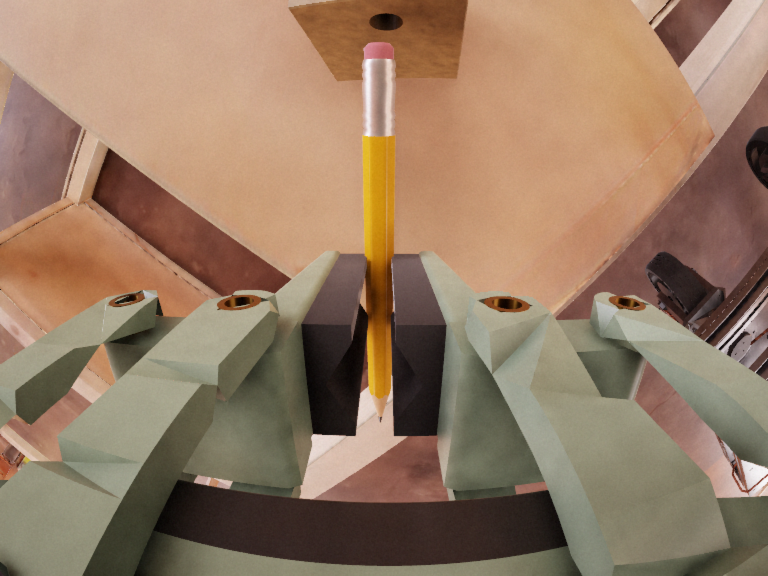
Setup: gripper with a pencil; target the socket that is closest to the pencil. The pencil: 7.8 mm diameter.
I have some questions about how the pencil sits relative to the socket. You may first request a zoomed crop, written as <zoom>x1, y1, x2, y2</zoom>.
<zoom>260, 0, 470, 210</zoom>
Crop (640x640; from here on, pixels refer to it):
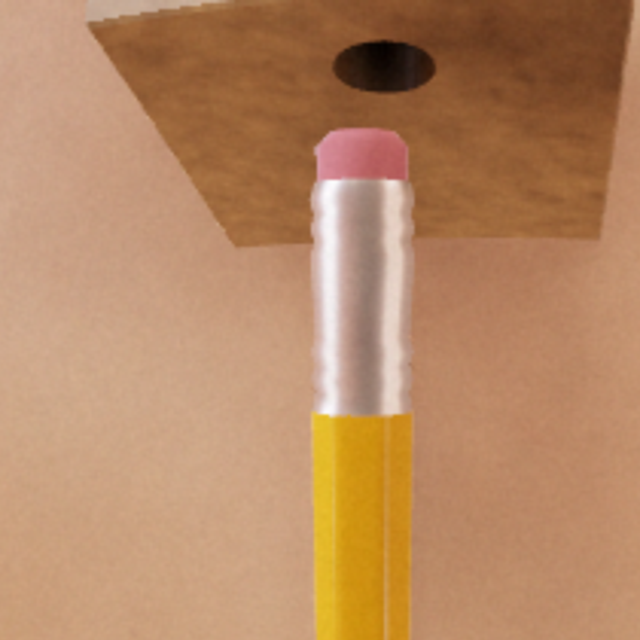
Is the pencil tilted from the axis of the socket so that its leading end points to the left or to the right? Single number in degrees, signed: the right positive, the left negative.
-1
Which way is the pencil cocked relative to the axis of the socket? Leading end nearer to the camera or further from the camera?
nearer
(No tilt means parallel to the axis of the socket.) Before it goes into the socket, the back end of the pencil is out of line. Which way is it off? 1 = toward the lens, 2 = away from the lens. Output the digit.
2
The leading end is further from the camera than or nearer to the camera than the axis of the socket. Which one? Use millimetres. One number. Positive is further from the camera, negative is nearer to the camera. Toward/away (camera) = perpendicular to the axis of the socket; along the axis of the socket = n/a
-5
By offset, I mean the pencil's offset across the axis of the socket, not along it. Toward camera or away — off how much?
5 mm toward the camera.
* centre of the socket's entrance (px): (384, 67)
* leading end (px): (362, 132)
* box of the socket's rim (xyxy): [332, 40, 436, 93]
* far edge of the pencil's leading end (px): (362, 137)
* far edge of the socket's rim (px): (383, 93)
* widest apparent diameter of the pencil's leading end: 92 px
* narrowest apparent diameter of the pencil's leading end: 11 px
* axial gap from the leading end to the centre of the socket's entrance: 10 mm
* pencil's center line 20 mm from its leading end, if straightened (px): (356, 373)
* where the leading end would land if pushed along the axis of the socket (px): (365, 32)
